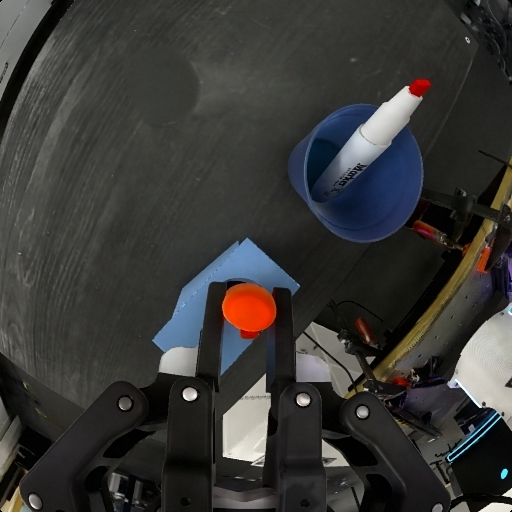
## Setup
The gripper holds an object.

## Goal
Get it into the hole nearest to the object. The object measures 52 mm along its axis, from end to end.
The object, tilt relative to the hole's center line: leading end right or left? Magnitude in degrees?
4.8° right

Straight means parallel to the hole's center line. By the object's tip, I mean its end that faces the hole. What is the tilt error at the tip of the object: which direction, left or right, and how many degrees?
Right, 4.8°

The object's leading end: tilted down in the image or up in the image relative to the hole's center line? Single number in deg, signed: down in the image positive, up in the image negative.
-3.5

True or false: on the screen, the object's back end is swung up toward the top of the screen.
False

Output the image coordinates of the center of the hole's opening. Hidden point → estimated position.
[239, 299]

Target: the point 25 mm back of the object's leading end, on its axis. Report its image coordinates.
[247, 306]

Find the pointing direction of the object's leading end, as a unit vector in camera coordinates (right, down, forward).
[-0.08, 0.10, 0.99]

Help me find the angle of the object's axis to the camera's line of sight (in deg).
5.2

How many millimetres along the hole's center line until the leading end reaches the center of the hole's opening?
Hard to tell from nearly end-on: about 0 to 10 mm. A look from the side would settle it.

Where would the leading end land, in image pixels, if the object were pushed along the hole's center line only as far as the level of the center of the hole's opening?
[245, 301]

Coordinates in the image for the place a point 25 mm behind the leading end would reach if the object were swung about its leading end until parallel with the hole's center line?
[252, 302]

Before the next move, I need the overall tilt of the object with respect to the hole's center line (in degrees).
5.9
